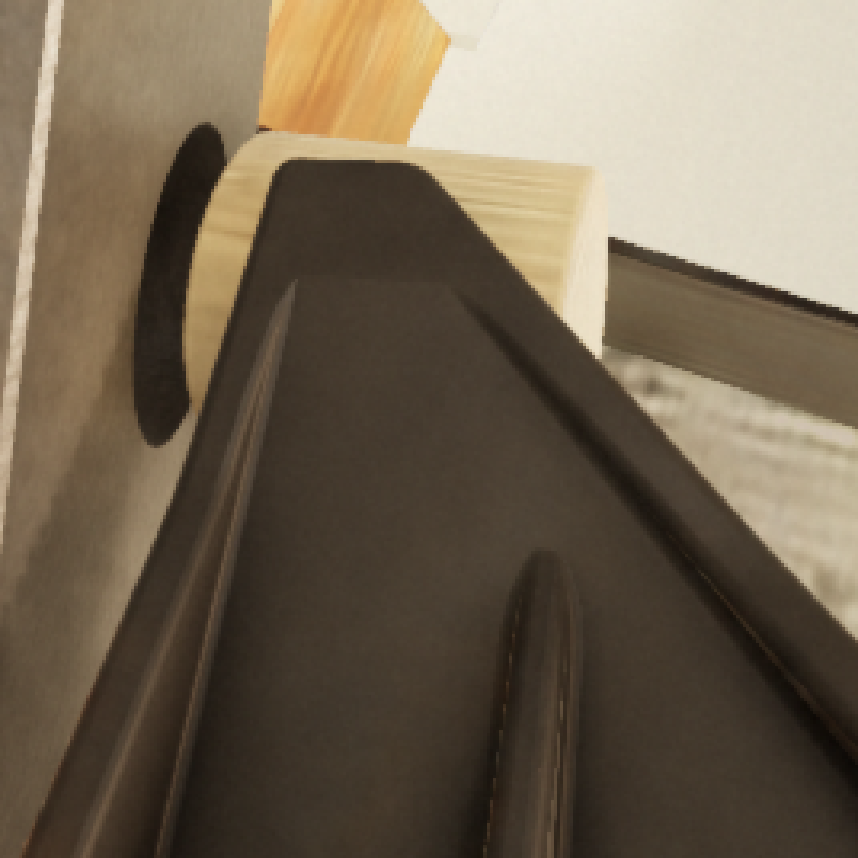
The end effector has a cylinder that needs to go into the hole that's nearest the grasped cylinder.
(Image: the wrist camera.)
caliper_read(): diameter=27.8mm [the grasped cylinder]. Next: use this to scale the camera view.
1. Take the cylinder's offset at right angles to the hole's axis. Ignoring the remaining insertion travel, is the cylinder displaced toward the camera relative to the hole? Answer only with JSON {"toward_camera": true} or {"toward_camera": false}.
{"toward_camera": false}
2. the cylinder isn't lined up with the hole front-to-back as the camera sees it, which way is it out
back, away from the camera
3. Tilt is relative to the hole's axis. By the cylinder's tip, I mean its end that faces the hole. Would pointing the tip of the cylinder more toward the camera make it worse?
No
